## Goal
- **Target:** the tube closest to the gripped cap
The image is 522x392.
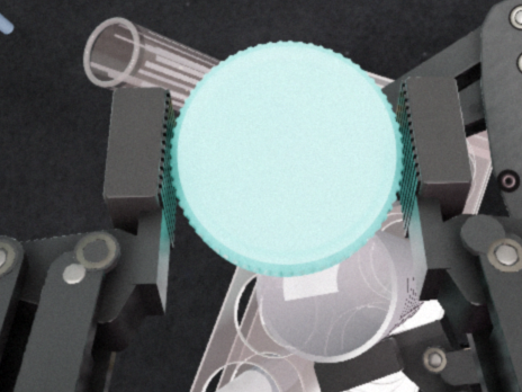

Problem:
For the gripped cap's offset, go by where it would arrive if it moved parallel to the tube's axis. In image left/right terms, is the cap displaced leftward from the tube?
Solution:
No
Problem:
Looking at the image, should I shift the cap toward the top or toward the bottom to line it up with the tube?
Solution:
Shift it toward the bottom of the image.
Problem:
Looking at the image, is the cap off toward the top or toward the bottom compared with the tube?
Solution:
It's off toward the top of the image.
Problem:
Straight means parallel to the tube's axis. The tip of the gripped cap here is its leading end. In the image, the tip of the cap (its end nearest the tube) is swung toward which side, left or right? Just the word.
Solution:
left
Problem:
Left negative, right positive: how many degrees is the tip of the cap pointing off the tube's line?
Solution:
-14°
